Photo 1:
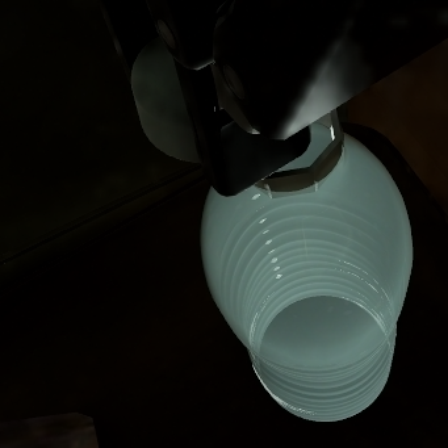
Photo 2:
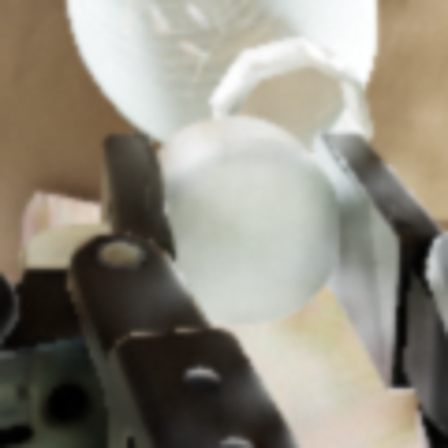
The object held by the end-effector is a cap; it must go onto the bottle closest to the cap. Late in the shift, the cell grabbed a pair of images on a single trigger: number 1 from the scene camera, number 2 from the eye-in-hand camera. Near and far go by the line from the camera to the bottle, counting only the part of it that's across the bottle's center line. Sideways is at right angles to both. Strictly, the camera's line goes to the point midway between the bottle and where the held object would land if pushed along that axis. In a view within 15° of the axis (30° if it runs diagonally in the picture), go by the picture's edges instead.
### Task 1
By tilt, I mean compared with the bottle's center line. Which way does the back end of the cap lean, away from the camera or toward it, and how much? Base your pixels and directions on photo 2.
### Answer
Toward the camera, 9 degrees.
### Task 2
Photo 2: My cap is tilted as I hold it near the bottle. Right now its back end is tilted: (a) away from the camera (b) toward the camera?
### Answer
b
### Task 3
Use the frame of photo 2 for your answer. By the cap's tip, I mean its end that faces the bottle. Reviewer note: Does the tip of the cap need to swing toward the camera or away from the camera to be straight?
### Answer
The tip needs to swing 9° toward the camera.
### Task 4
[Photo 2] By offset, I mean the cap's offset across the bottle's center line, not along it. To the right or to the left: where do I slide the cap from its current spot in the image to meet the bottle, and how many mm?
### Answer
To the right, 15.0 mm
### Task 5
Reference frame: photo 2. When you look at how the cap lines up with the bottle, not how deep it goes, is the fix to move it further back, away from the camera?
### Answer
No
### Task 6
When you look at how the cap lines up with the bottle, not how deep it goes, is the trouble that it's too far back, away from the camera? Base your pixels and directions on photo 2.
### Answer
Yes
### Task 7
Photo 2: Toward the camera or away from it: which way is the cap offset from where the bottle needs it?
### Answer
Away
